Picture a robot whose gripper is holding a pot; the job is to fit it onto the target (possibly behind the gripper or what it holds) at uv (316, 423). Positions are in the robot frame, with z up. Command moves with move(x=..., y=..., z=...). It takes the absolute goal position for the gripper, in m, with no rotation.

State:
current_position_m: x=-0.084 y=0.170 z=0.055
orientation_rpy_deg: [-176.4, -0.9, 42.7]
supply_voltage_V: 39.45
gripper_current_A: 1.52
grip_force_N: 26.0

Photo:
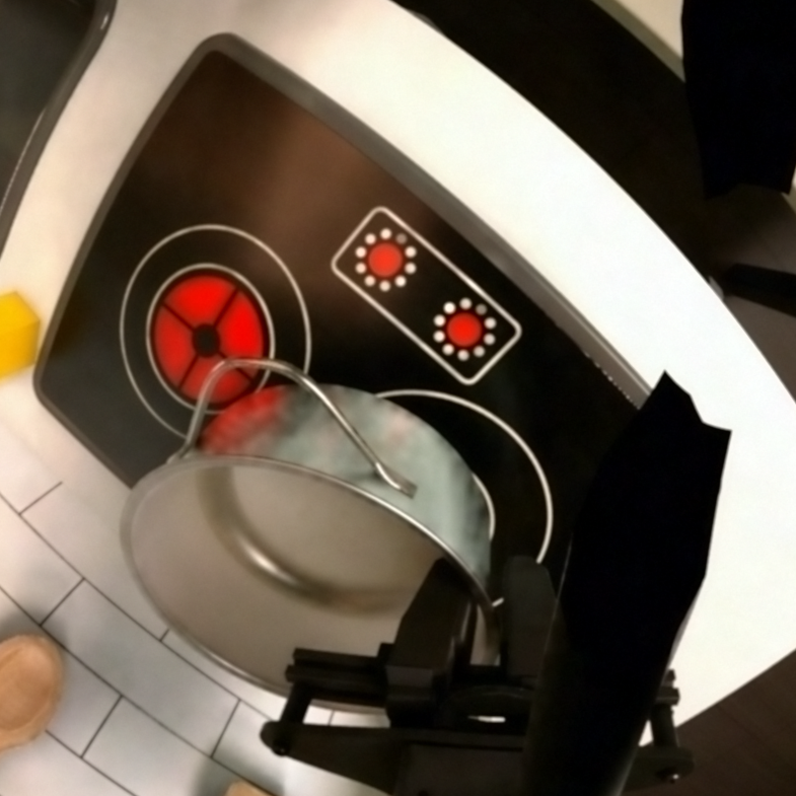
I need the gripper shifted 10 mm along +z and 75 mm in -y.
move(x=-0.084, y=0.095, z=0.065)
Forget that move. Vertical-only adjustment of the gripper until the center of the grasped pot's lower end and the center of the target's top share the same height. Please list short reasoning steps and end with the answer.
Now at x=-0.084 y=0.170 z=0.055
Move by x=0.000 y=0.000 z=-0.022
x: -0.084 + 0.000 = -0.084
y: 0.170 + 0.000 = 0.170
z: 0.055 - 0.022 = 0.033
Answer: move(x=-0.084, y=0.170, z=0.033)
